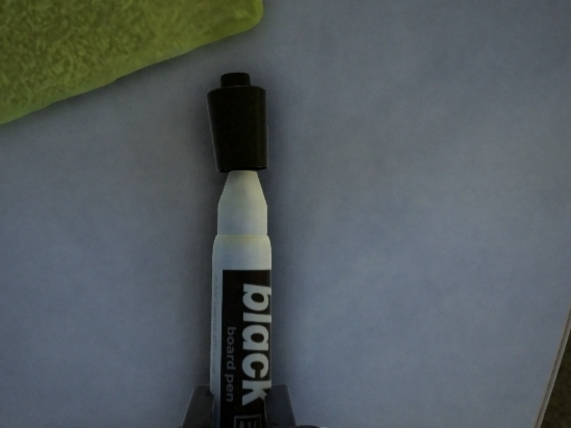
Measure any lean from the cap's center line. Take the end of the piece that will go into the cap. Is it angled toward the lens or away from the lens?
Away from the lens
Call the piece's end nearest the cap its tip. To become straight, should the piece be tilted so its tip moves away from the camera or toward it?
It should be tilted so its tip moves toward the camera.
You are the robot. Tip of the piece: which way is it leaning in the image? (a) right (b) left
a
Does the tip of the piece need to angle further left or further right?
Further left
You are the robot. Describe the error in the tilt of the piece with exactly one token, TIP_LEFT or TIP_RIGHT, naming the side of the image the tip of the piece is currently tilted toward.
TIP_RIGHT
